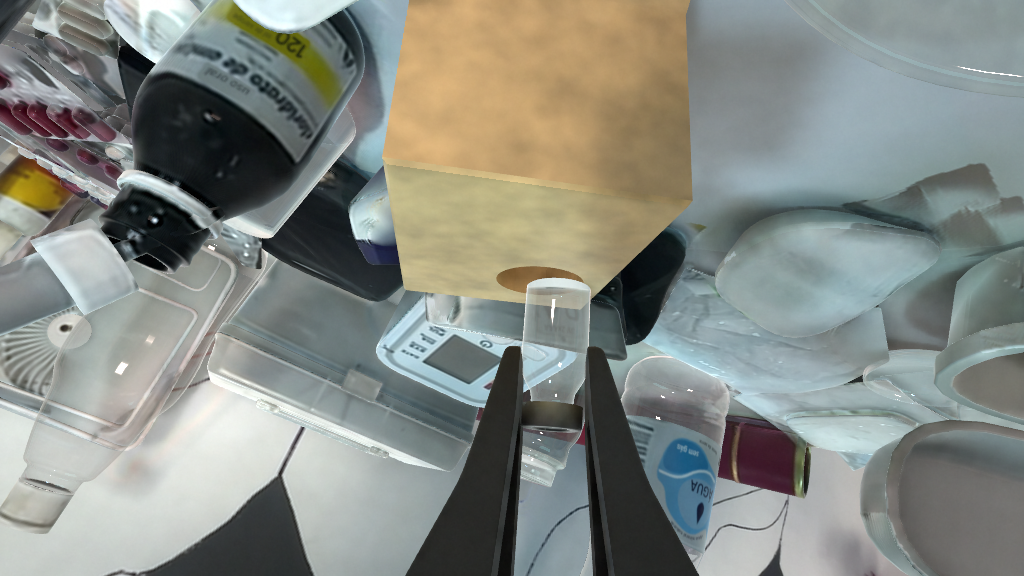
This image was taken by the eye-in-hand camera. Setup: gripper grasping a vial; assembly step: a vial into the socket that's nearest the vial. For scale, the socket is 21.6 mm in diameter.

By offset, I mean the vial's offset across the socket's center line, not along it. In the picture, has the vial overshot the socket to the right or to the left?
It has overshot to the right.

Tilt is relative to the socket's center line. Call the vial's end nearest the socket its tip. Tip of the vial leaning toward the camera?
No

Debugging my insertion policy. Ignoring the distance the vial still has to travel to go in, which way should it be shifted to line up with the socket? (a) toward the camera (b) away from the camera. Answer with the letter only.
a

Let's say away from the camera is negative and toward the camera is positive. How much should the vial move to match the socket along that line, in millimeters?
+3 mm
